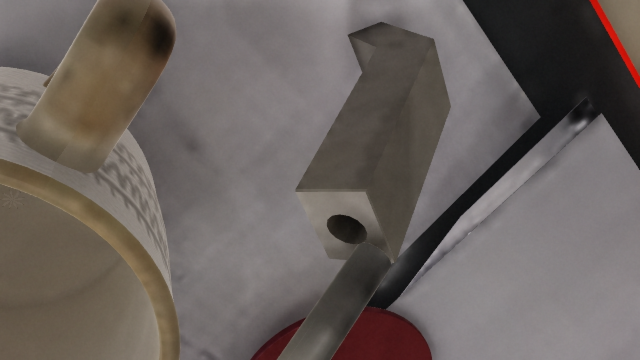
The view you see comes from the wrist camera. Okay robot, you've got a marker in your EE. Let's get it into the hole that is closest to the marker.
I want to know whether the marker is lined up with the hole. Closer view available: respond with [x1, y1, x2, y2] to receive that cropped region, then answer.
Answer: [290, 120, 530, 360]
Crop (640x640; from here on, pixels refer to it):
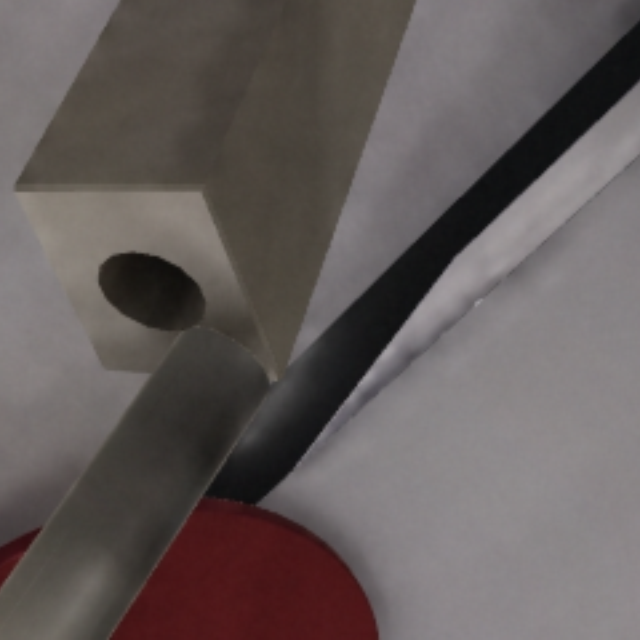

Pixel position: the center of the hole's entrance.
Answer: x=151, y=292

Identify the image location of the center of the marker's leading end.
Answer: x=228, y=356

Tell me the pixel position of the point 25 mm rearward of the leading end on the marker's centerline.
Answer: x=62, y=601

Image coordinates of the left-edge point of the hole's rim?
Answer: x=98, y=269

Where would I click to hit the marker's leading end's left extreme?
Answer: x=184, y=327

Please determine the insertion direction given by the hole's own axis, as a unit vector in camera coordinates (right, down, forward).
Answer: [0.36, -0.67, 0.65]

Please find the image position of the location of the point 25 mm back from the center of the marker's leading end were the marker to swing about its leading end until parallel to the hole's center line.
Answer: x=129, y=612

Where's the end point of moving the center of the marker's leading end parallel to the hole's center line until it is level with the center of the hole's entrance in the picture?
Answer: x=237, y=334

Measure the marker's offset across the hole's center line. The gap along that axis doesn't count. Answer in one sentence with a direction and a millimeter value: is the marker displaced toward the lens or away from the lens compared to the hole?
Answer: It is displaced 0.7 mm away from the lens.

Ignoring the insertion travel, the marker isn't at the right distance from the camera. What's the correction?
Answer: Bring it closer to the camera.

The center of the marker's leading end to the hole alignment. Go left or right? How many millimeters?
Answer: Left, 8.2 mm

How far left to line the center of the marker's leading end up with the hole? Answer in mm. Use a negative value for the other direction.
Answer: 8.2

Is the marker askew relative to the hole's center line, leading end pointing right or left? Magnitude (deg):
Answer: Right, 11°

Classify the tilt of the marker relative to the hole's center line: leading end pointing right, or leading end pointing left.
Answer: Right

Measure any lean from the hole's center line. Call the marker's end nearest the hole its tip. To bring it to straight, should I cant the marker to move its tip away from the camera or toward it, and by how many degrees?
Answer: Tip away from the camera, 13°
